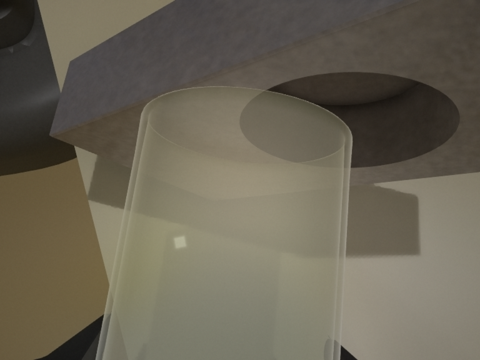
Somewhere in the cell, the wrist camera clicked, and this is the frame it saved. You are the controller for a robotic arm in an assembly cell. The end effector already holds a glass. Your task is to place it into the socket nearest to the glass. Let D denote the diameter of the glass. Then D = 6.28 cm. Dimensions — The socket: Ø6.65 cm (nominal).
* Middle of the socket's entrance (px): [341, 131]
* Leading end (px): [245, 134]
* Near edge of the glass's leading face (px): [232, 84]
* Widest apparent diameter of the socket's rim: 220 px
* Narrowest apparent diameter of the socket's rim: 96 px
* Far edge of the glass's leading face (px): [254, 163]
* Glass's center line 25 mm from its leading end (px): [236, 215]
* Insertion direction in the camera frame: [0.11, -0.95, 0.31]
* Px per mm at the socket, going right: 3.2
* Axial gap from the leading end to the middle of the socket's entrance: 7 mm
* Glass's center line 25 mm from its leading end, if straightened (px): [237, 213]
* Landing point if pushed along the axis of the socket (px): [248, 114]
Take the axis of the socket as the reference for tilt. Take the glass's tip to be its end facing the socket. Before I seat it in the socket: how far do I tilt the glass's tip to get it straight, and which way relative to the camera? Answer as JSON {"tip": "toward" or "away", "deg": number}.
{"tip": "away", "deg": 4}
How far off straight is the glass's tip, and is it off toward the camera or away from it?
4°, toward the camera
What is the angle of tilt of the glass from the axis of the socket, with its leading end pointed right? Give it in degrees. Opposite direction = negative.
+1
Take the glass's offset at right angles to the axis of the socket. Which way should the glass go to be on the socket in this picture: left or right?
right
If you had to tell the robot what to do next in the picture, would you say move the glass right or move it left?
I'd say move it right.
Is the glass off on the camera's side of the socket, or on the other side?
the camera's side
